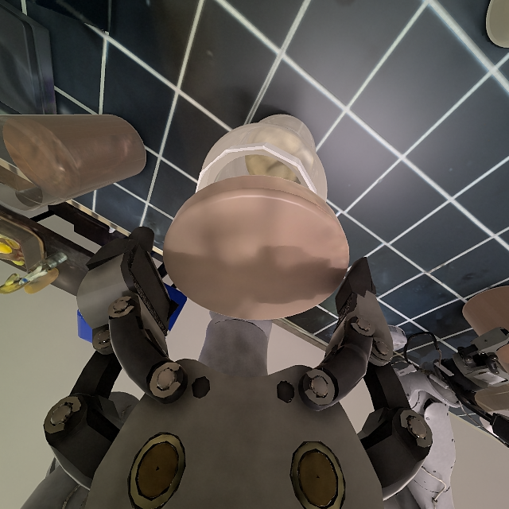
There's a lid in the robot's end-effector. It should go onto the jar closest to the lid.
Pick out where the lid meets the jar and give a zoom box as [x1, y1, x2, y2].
[120, 110, 430, 420]
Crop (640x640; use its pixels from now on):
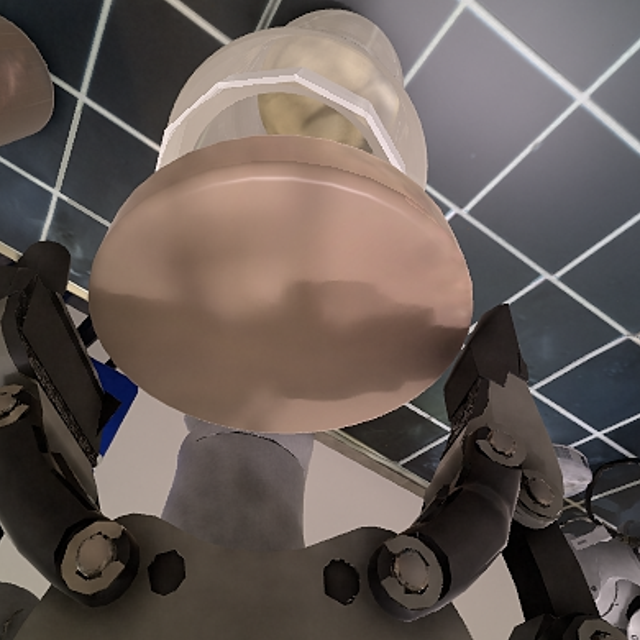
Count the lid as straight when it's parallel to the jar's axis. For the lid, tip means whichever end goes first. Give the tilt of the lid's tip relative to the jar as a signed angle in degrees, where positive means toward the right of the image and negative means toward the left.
-11°
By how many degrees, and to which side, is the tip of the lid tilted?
11° to the left
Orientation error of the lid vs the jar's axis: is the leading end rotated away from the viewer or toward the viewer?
toward
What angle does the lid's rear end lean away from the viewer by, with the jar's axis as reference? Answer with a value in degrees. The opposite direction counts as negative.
4
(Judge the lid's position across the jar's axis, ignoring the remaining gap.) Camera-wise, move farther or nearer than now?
Nearer
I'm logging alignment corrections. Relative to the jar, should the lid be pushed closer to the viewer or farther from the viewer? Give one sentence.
It should be pushed closer to the viewer.
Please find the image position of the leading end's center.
(279, 300)
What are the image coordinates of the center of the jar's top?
(273, 219)
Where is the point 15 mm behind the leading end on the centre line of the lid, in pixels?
(278, 336)
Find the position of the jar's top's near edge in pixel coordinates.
(319, 83)
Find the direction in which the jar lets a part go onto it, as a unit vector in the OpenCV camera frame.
[0.19, -0.59, 0.79]
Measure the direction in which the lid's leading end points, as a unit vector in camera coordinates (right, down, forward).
[0.03, -0.69, 0.73]
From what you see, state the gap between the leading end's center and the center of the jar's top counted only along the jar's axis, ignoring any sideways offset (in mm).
10.2 mm
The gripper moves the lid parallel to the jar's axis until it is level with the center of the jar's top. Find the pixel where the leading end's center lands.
(285, 282)
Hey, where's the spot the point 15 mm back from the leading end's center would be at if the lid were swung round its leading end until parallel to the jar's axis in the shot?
(270, 331)
